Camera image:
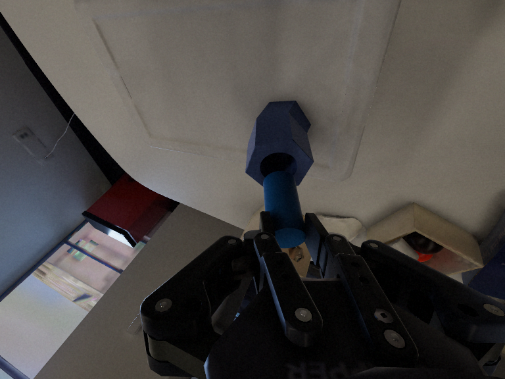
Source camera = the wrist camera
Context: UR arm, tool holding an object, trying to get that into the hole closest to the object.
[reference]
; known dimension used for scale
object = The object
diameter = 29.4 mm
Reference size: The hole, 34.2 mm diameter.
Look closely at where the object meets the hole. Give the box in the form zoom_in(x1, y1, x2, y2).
zoom_in(180, 110, 340, 270)
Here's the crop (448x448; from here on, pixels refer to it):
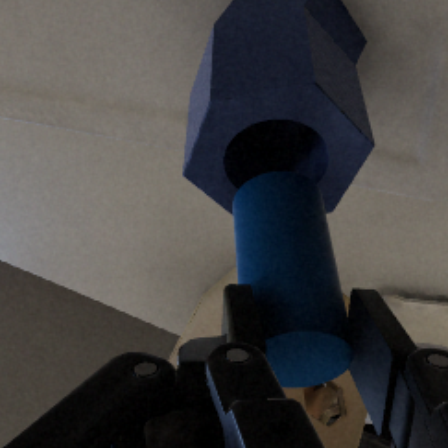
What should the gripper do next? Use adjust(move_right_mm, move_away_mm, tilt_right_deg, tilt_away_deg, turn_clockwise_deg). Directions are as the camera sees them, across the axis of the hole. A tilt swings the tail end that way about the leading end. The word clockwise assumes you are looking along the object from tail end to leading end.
adjust(0.5, -10.3, -3, -2, 0)
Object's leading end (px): (277, 203)
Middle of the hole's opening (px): (276, 162)
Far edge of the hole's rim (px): (278, 199)
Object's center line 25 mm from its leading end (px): (285, 262)
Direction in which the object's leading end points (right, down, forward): [-0.02, -0.73, 0.68]
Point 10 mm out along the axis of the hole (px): (277, 182)
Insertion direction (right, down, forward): [0.04, -0.72, 0.70]
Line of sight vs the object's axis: 46°
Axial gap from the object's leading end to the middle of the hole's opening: 9 mm
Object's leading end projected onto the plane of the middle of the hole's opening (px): (275, 185)
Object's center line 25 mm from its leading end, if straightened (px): (280, 260)
